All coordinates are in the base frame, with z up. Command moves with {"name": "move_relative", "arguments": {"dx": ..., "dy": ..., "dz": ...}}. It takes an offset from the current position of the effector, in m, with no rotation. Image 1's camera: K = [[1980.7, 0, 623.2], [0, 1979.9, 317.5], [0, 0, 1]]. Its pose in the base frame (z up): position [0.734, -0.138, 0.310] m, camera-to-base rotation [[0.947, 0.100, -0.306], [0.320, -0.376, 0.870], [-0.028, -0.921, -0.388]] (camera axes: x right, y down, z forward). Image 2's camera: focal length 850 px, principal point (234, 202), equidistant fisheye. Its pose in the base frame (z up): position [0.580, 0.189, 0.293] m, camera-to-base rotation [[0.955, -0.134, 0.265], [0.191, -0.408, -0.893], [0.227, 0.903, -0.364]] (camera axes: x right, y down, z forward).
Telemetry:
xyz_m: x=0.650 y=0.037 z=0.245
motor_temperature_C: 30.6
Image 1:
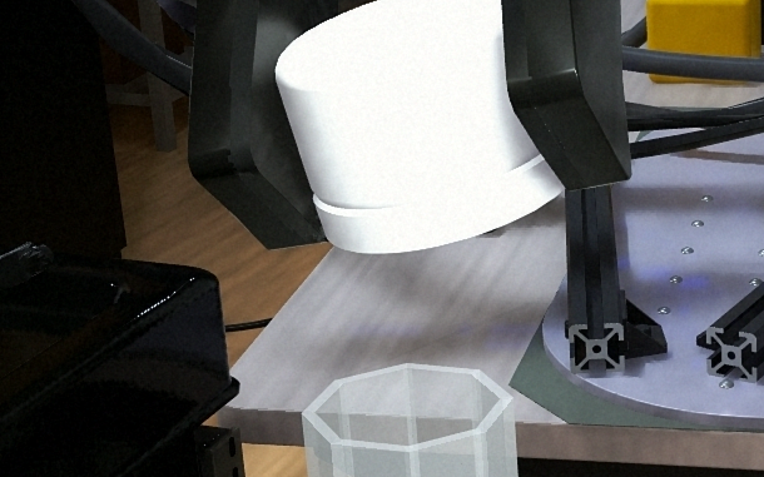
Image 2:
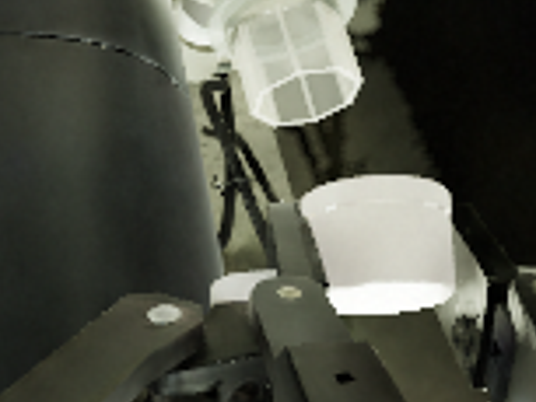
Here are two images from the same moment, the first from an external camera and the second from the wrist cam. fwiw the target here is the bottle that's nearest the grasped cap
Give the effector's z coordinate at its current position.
0.245
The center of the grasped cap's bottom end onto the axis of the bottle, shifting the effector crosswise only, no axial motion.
{"name": "move_relative", "arguments": {"dx": -0.007, "dy": -0.002, "dz": 0.000}}
